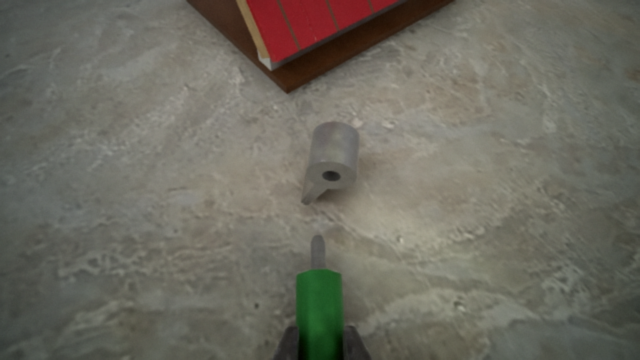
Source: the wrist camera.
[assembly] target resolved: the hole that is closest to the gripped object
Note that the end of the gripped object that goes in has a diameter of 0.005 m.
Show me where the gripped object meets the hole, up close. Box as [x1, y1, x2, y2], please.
[210, 90, 450, 330]
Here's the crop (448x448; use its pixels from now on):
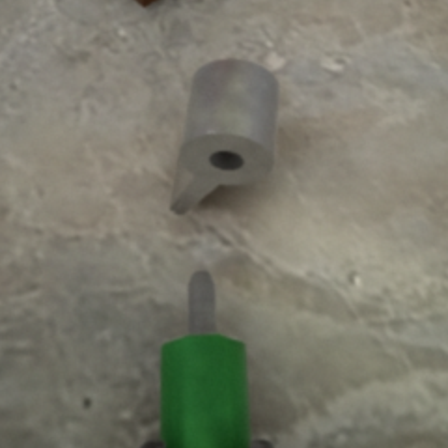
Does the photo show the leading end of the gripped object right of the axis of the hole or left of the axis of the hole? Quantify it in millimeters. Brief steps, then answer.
Leading end at (201, 273), hole at (226, 160)
Gap along the axis ≈ 24.3 mm
Pushed straight in, it lands at (215, 160)
Its miss has a component of 10.6 px left
Scale that way ≈ 4.98 px/mm
Offset = 10.6 / 4.98 = 2.1 mm
Answer: Left, 2.1 mm
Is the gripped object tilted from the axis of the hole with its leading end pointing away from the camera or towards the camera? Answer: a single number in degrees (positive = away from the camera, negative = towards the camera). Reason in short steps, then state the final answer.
Leading end at (201, 273)
20 mm back along its center line: (203, 386)
If it were straight, that would be at (186, 386)
The difference has a component of 0.3 px towards the camera
At about 1.41 px/mm, that's 0.3 / 1.41 = 0.2 mm
Its back end leans asin(0.2 / 20) = 1° that way, so its leading end points away from the camera
Answer: 1
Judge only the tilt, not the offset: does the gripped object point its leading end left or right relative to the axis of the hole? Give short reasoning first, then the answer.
Leading end at (201, 273)
20 mm back along its center line: (203, 386)
If it were straight, that would be at (186, 386)
The difference has a component of 17.7 px right
At about 6.09 px/mm, that's 17.7 / 6.09 = 2.9 mm
Its back end leans asin(2.9 / 20) = 8° that way, so its leading end points left
Answer: Left
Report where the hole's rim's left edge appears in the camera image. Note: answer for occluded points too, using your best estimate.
(209, 158)
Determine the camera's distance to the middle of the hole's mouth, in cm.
12.6 cm
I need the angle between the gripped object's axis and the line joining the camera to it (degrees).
67°
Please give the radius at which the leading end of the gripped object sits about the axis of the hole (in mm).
2.2 mm
